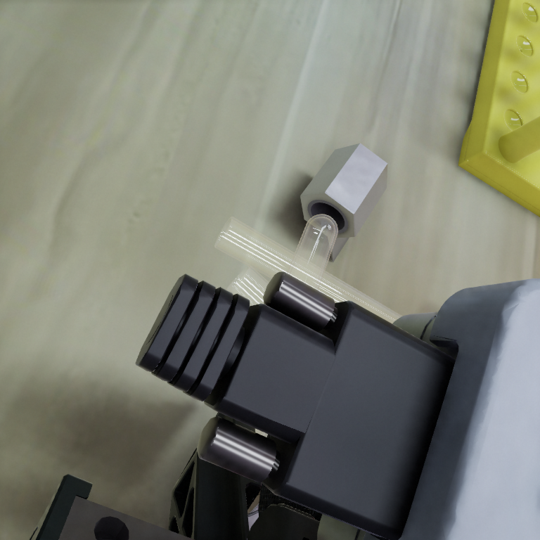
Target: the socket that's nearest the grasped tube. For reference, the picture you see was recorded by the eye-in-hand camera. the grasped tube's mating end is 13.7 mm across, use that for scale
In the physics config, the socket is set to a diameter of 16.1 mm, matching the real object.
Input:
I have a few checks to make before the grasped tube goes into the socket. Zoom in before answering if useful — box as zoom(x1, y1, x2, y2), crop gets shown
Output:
zoom(260, 170, 380, 290)
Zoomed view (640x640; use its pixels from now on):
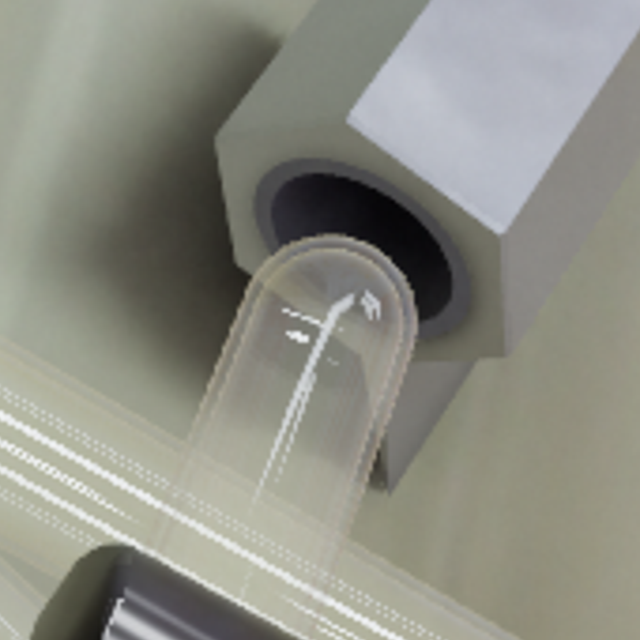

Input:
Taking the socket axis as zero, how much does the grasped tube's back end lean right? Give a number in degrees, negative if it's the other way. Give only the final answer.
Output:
12.5

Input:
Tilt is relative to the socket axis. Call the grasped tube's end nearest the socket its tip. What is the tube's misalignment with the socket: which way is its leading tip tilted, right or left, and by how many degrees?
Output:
Left, 12.5 degrees

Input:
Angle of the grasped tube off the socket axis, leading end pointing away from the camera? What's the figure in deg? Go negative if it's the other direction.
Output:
-2.8

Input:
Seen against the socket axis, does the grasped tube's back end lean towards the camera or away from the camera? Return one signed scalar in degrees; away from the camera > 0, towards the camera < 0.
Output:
2.8

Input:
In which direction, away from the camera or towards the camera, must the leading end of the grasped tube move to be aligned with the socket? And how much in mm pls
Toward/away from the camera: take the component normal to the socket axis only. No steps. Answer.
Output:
Away, 1 mm

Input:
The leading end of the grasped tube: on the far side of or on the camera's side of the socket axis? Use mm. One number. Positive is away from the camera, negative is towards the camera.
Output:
-1

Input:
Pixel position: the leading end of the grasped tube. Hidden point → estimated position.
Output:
[354, 252]

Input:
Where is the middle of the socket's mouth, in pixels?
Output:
[360, 250]

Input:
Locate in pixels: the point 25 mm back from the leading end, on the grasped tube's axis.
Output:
[252, 525]

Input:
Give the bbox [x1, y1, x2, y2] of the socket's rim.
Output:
[270, 173, 452, 323]

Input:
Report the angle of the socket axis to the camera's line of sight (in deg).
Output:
55.7 degrees

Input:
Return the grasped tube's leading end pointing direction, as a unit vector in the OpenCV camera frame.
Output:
[0.35, -0.86, 0.38]

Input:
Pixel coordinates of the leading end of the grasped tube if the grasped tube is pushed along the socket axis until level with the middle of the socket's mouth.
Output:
[361, 242]

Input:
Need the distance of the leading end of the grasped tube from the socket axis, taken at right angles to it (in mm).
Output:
1 mm
